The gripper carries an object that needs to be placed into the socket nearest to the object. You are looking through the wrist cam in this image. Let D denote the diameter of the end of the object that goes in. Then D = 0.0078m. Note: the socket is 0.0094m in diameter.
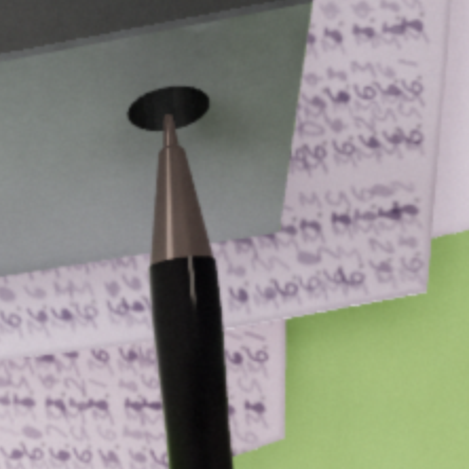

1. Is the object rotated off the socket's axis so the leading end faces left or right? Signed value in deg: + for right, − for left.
+1
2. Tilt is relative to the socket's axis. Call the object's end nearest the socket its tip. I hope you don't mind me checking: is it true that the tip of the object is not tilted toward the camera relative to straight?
No
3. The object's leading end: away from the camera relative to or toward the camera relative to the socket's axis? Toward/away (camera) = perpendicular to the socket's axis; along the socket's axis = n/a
toward
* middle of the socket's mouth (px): (168, 109)
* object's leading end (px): (168, 113)
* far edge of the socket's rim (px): (170, 130)
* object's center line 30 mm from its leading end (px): (193, 389)
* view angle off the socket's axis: 63 degrees
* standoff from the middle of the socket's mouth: 1.6 mm
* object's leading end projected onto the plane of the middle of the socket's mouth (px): (166, 99)
